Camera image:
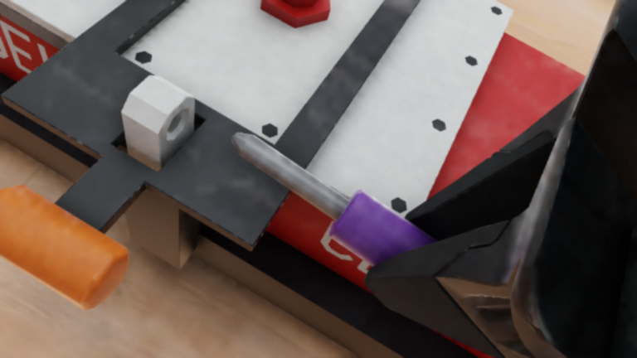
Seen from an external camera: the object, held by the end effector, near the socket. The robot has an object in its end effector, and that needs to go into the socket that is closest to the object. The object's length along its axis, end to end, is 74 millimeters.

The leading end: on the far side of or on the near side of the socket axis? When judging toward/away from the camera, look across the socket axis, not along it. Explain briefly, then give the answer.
Leading end at (233, 136), socket at (177, 124)
Gap along the axis ≈ 16.7 mm
Pushed straight in, it lands at (179, 104)
Its miss has a component of 9.1 px to the near side
Scale that way ≈ 1.38 px/mm
Offset = 9.1 / 1.38 = 6.6 mm
=> Near side

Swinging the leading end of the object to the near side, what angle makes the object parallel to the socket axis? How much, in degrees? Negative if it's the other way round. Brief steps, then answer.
Leading end at (233, 136)
50 mm back along its center line: (393, 245)
If it were straight, that would be at (402, 235)
The difference has a component of 1.6 px to the far side
At about 0.52 px/mm, that's 1.6 / 0.52 = 3.1 mm
Its rear end leans asin(3.1 / 50) = 4° that way, so its leading end points to the near side
=> -4

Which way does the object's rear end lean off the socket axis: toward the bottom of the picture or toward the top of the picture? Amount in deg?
Down, 4 deg

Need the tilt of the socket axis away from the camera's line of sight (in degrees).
70 deg

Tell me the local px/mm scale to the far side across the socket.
1.3

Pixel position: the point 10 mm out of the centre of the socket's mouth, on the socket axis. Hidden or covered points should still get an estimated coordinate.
(208, 142)

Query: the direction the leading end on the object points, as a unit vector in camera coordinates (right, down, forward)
[-0.83, -0.56, 0.00]
